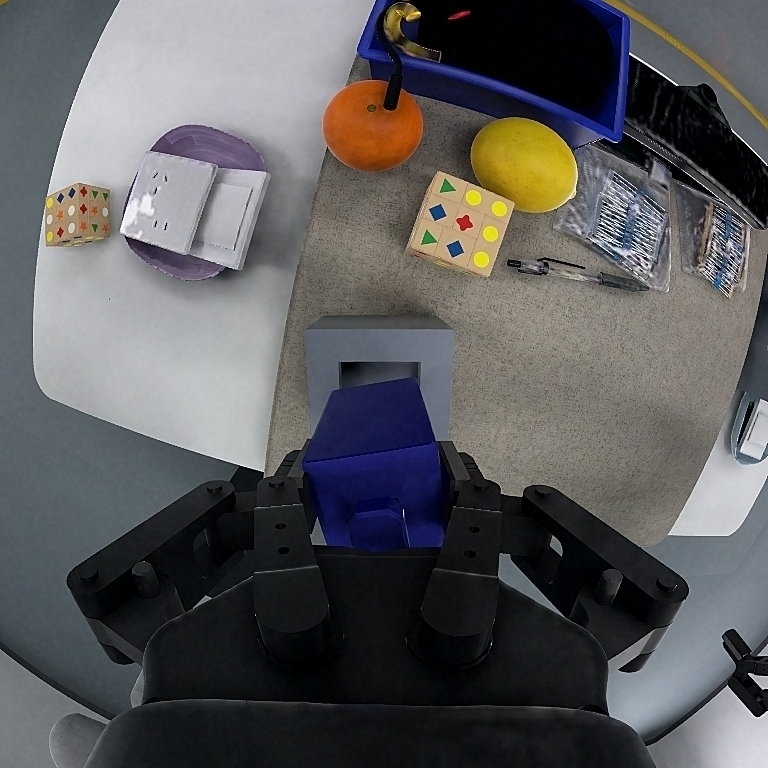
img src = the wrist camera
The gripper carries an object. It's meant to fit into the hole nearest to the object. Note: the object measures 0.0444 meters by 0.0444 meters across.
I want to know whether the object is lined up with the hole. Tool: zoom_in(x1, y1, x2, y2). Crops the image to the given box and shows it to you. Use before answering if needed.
zoom_in(230, 310, 550, 630)
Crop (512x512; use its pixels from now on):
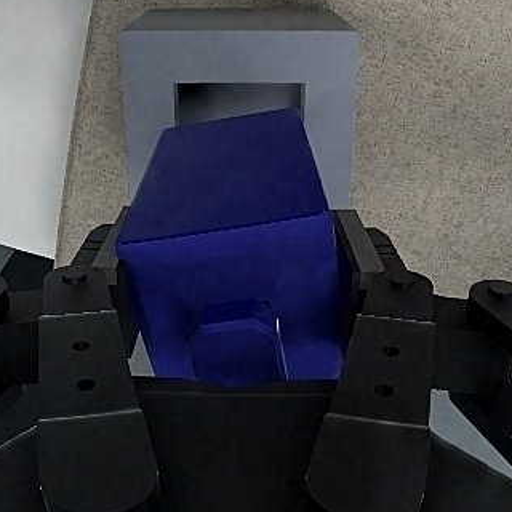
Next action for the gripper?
Roll the object 10 degrees clockwise, as seen from its back end. Then slide it straight in.
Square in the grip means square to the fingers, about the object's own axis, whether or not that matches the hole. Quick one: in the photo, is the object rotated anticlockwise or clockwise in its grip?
It's rotated anticlockwise in its grip.
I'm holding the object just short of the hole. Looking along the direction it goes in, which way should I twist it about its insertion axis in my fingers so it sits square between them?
Clockwise
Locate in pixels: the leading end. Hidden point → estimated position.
[241, 180]
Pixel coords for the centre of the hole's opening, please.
[239, 145]
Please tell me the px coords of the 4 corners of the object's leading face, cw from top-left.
[161, 128], [298, 105], [317, 228], [189, 248]
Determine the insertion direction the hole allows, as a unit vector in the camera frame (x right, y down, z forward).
[-0.01, -0.29, 0.96]
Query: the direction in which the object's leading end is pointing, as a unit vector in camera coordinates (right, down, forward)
[0.00, -0.29, 0.96]
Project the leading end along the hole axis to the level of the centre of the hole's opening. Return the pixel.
[241, 145]
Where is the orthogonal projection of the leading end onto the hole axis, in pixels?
[239, 179]
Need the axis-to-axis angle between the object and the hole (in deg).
0
